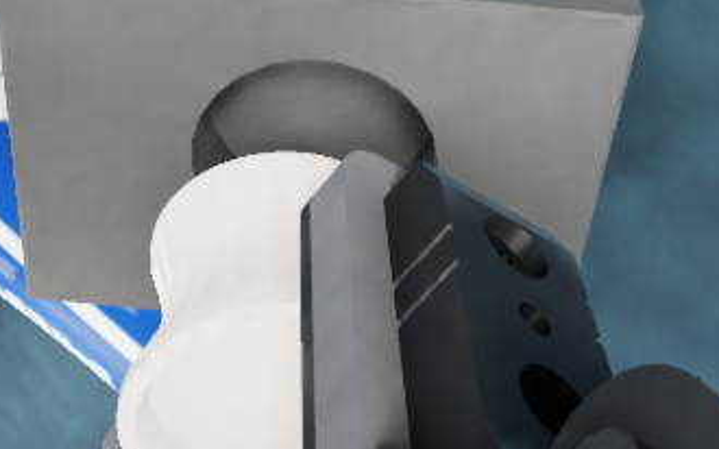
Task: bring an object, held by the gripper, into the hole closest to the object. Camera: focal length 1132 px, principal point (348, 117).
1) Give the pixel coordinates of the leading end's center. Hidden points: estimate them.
(279, 249)
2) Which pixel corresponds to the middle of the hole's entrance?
(314, 165)
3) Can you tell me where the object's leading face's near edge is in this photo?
(293, 151)
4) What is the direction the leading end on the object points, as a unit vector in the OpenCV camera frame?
[-0.10, -0.61, 0.78]
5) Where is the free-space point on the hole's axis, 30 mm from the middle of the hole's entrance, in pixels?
(289, 355)
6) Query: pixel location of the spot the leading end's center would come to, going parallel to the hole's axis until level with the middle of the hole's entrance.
(293, 162)
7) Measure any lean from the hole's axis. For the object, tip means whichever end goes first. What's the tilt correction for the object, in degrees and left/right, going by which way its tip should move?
9° right
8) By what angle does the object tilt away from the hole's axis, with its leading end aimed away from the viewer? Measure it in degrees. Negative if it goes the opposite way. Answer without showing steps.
-3
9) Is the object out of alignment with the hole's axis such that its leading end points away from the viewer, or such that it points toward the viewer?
toward
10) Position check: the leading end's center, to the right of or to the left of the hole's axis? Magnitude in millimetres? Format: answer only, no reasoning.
2.4 mm left
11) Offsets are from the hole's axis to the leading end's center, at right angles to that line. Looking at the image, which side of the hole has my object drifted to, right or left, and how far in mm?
Left, 2.4 mm
